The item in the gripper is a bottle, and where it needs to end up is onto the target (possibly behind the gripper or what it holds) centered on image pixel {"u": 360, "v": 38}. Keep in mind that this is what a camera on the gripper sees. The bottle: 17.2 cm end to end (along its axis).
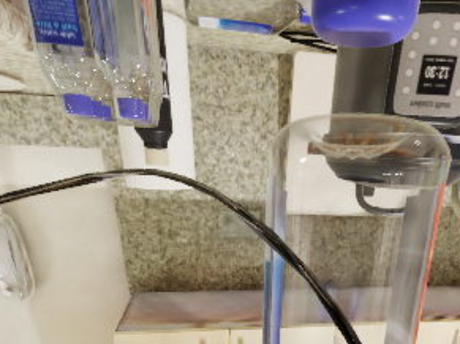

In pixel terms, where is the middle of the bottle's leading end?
x=356, y=132
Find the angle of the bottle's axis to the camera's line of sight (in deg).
77°
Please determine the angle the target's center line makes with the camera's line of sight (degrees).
78°
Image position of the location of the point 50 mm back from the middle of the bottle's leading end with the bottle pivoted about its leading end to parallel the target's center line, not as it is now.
x=338, y=270
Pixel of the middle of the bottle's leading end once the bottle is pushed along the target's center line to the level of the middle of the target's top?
x=366, y=49
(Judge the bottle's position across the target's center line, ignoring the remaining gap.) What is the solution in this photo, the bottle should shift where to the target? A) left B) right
A
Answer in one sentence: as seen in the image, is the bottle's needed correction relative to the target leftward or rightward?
Its needed correction is leftward.
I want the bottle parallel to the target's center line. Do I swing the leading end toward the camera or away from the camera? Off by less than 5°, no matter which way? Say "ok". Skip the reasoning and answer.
Toward
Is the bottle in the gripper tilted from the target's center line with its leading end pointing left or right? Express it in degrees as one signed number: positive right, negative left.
-1
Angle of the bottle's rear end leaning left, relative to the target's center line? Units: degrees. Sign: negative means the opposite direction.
-1
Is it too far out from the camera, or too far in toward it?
Too far out from the camera, 13 mm.
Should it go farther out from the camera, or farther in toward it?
Farther in toward the camera, 13 mm.
